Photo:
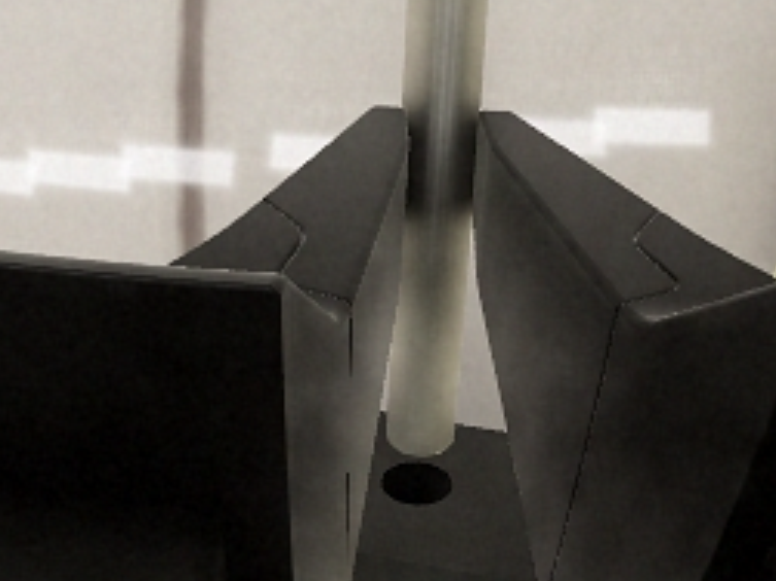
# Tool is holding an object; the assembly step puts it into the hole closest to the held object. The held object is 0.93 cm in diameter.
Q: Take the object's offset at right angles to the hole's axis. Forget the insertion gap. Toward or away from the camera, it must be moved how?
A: Away from the camera
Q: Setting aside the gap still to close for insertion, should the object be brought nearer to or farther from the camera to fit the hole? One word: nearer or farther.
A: farther
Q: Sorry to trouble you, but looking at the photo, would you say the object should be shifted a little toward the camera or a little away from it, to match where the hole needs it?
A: away
